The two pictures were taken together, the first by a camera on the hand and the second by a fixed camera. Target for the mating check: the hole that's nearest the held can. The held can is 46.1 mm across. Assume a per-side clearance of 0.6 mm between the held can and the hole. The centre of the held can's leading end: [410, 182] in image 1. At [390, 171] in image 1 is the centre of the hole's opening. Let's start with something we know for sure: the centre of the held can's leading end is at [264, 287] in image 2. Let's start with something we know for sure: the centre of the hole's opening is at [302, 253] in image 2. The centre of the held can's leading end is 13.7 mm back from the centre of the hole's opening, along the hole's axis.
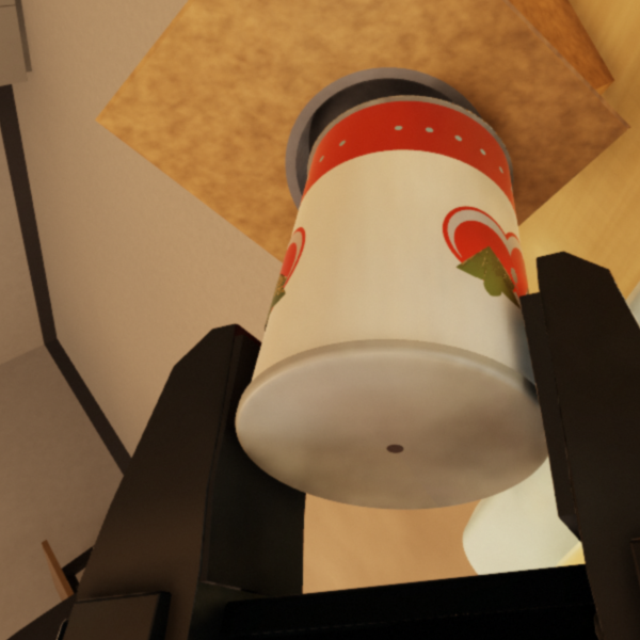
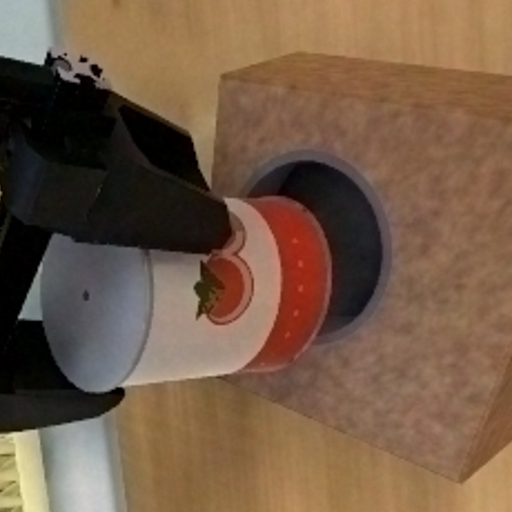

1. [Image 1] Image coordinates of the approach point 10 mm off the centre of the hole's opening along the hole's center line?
[388, 187]

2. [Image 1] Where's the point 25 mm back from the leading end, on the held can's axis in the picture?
[405, 266]

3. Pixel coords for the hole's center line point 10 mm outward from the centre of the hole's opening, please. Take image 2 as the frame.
[280, 264]

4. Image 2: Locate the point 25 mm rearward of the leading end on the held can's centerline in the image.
[195, 290]

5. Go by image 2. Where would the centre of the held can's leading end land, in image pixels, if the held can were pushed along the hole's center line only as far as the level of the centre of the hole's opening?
[293, 272]

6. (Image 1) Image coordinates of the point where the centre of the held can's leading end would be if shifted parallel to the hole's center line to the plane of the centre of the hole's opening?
[411, 160]

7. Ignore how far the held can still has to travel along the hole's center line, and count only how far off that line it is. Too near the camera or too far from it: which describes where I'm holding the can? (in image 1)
Too near the camera.

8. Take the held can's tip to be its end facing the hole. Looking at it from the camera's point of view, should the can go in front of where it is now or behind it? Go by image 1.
behind

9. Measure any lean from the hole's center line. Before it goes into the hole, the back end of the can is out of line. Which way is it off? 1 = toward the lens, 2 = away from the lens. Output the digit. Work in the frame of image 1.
2

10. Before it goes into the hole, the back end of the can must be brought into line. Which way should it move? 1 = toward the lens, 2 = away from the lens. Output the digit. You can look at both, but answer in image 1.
1

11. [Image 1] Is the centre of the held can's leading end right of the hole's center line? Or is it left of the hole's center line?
right

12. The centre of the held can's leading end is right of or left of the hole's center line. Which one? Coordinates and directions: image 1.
right

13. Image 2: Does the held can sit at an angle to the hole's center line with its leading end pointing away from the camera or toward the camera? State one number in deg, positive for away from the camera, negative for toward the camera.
-1
